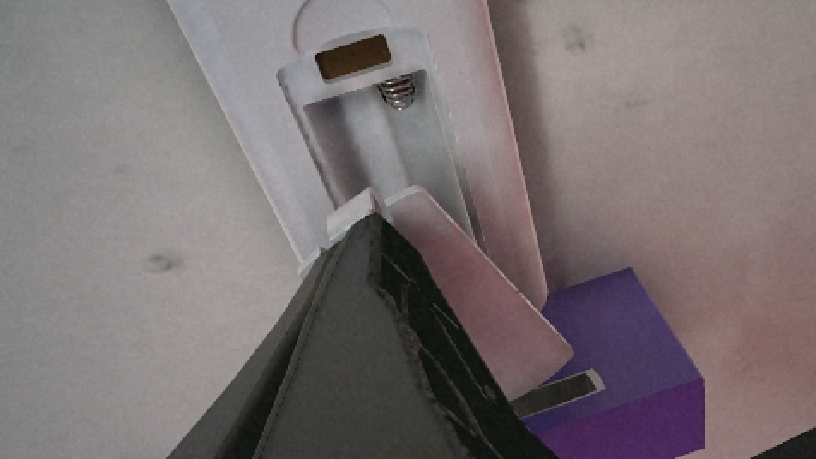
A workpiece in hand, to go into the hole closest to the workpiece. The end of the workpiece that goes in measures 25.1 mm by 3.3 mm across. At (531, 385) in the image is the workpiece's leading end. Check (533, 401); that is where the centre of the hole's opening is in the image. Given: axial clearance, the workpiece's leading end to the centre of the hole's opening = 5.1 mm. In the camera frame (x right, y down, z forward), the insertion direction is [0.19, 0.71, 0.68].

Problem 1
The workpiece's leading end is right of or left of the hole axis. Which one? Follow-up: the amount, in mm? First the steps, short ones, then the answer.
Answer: Leading end at (531, 385), hole at (533, 401)
Gap along the axis ≈ 5.1 mm
Pushed straight in, it lands at (535, 399)
Its miss has a component of 1.8 px right
Scale that way ≈ 4.42 px/mm
Offset = 1.8 / 4.42 = 0.4 mm
Answer: 0.4 mm right
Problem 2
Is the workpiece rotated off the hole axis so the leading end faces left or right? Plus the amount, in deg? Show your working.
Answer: Leading end at (531, 385)
50 mm back along its center line: (397, 265)
If it were straight, that would be at (483, 202)
The difference has a component of 98.9 px left
At about 5.78 px/mm, that's 98.9 / 5.78 = 17.1 mm
Its tail end leans asin(17.1 / 50) = 20° that way, so its leading end points right
Answer: 20° right
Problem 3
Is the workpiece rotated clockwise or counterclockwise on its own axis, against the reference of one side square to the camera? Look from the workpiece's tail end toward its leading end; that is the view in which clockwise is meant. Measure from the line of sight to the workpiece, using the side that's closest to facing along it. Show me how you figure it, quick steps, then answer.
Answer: Across its leading end, its midline runs from (497, 406) to (566, 363)
Square to the camera, that would run from (504, 416) to (558, 354)
So it's rolled about 21° clockwise
Answer: Clockwise
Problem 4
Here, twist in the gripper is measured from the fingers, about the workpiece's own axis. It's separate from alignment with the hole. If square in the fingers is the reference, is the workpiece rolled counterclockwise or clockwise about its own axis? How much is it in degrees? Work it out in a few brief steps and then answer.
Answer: Across its leading end, its midline runs from (497, 406) to (566, 363)
Square in the fingers, that would run from (497, 404) to (566, 365)
So it's rolled about 3° counterclockwise
Answer: 3° counterclockwise
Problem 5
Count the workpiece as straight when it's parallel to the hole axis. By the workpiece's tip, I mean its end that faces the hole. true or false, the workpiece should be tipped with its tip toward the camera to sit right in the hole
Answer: true
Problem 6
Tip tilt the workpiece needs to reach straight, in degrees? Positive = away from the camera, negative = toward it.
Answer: -8°
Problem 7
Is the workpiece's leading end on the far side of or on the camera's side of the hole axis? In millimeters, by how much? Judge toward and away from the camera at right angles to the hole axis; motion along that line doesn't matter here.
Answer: 0.5 mm to the far side
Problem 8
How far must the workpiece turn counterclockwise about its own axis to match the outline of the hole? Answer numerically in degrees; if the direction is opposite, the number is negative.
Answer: 0
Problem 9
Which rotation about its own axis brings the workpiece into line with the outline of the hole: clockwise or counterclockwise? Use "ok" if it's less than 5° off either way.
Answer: ok
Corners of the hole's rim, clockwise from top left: (471, 411), (587, 371), (597, 391), (477, 432)
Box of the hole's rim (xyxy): [471, 371, 597, 432]
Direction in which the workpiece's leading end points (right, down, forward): [0.48, 0.48, 0.73]
